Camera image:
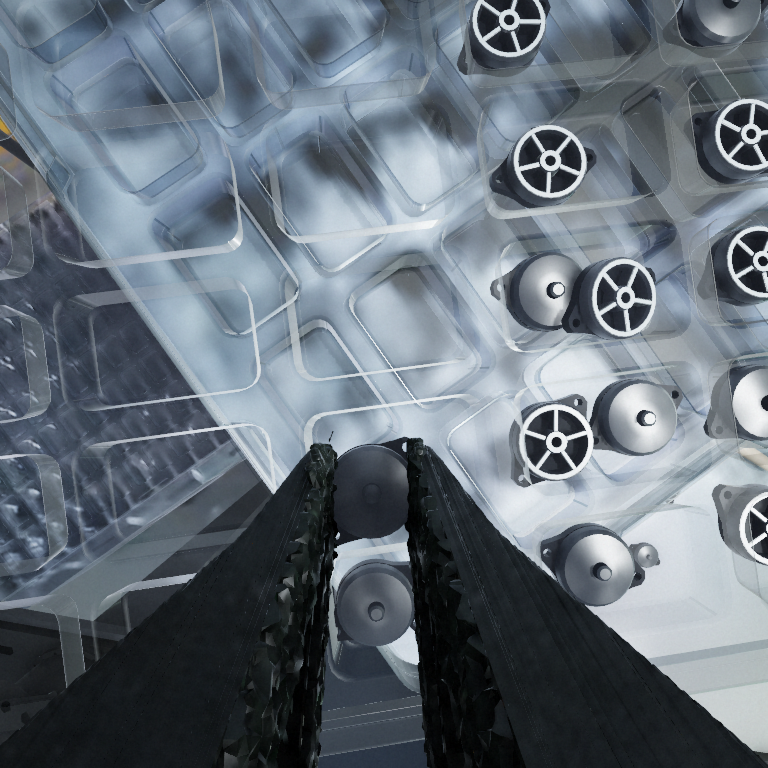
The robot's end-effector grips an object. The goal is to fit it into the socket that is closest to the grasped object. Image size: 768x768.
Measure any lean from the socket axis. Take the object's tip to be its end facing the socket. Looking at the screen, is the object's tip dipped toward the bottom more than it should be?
Yes

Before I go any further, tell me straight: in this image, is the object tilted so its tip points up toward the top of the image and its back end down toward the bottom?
No

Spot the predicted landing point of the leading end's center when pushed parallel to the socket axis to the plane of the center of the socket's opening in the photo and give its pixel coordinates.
[370, 483]

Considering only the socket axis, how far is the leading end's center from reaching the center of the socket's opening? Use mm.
Hard to tell when looking along the axis: about 5 to 17 mm. A side view would help.

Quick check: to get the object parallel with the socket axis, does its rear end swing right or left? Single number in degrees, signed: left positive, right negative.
0

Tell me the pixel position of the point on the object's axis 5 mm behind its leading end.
[371, 492]

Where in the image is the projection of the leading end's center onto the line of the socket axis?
[402, 465]

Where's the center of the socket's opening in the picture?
[400, 460]

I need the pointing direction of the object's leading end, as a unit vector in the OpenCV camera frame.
[-0.04, 0.10, 0.99]

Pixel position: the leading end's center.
[371, 489]

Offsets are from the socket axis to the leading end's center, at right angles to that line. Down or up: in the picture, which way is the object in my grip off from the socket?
down

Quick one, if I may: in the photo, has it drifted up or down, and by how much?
Down, 5.1 mm
